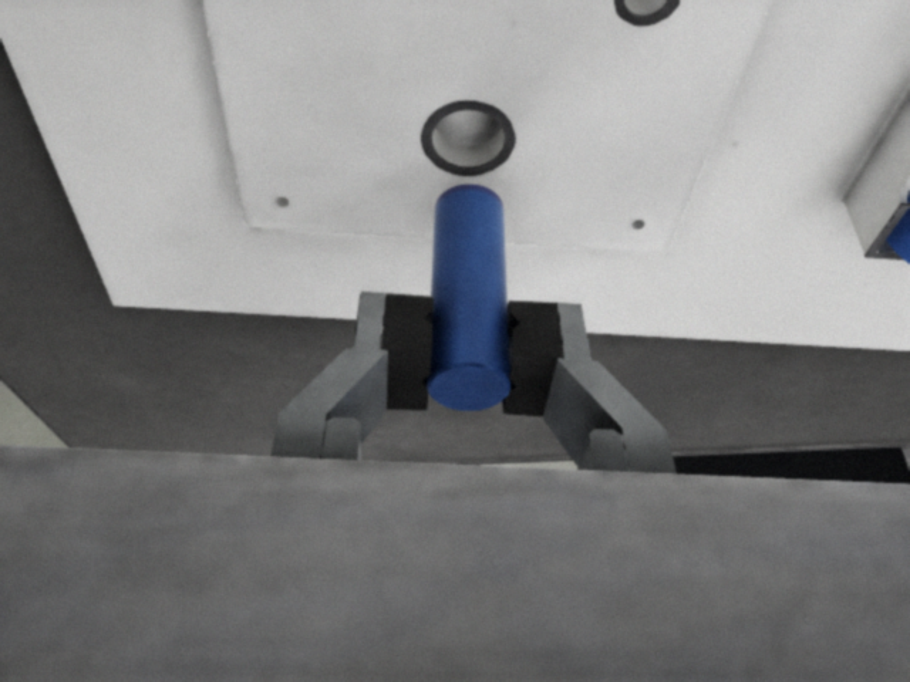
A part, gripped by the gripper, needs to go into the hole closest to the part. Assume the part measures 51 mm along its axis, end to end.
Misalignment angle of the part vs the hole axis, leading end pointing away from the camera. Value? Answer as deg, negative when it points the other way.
1
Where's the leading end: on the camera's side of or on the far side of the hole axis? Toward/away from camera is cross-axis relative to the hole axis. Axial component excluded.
Far side
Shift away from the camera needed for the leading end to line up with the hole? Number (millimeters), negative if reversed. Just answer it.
-10
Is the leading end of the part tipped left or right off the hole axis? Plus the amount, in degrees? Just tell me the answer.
0°
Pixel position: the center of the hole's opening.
[468, 140]
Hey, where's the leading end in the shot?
[469, 209]
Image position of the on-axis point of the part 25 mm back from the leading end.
[469, 290]
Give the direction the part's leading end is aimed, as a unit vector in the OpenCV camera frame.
[0.01, -0.79, 0.62]
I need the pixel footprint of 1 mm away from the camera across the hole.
3.5
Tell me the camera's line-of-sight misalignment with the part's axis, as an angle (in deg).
43°
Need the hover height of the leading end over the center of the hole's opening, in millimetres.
12 mm
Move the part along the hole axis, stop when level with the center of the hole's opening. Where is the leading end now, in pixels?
[469, 173]
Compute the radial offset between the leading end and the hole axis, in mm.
10 mm
